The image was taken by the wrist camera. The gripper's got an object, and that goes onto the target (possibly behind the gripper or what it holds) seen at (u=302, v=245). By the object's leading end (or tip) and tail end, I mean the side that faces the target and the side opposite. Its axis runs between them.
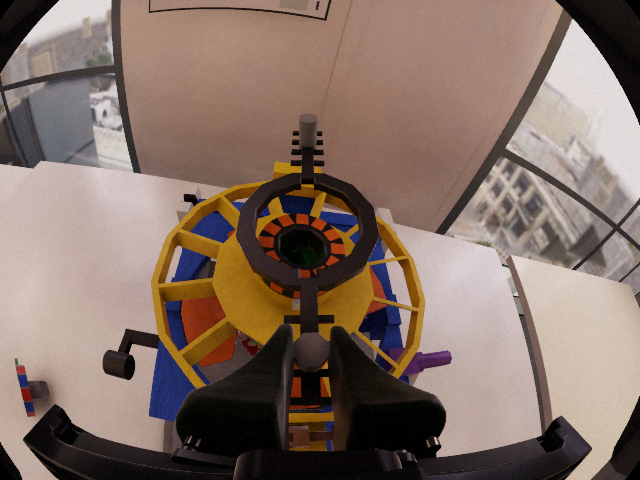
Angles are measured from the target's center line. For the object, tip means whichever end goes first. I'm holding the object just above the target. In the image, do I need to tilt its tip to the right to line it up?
No

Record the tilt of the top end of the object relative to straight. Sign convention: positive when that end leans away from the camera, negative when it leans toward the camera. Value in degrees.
-8°

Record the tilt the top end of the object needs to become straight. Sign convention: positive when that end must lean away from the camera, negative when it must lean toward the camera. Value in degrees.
8°

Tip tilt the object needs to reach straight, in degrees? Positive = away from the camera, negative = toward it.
-8°
